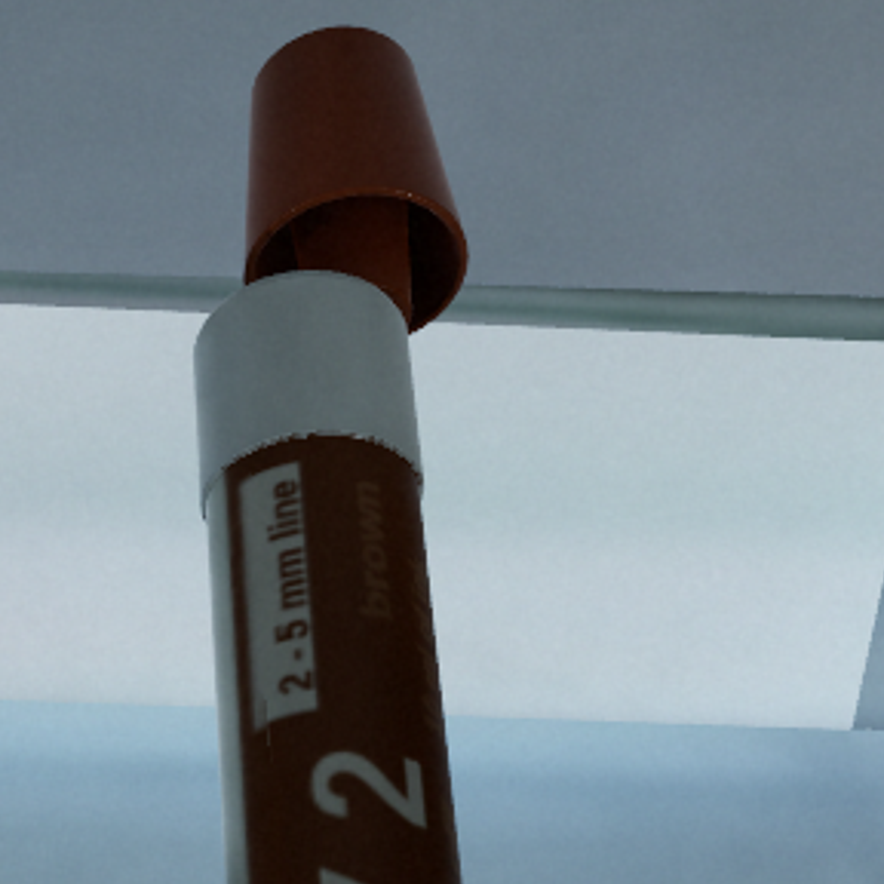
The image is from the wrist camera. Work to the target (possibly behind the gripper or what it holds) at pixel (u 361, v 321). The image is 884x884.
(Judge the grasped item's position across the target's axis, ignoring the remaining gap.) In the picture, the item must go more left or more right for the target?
More right
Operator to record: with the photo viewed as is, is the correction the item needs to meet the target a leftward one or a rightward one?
Rightward
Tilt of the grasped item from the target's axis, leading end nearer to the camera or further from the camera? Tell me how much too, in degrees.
4° nearer
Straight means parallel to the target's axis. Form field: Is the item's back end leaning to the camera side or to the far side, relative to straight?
The back end leans 4° to the far side.
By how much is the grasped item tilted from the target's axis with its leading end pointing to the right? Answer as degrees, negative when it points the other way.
1
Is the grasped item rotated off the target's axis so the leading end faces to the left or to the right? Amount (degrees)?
1° right
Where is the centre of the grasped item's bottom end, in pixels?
[298, 338]
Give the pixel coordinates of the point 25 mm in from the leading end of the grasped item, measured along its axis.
[320, 586]
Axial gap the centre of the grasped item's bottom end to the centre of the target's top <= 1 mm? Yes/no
Yes
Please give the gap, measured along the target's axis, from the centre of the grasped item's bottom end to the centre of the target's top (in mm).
1.0
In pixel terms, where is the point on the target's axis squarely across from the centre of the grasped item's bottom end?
[362, 329]
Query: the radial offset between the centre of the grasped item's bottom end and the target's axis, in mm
5.3
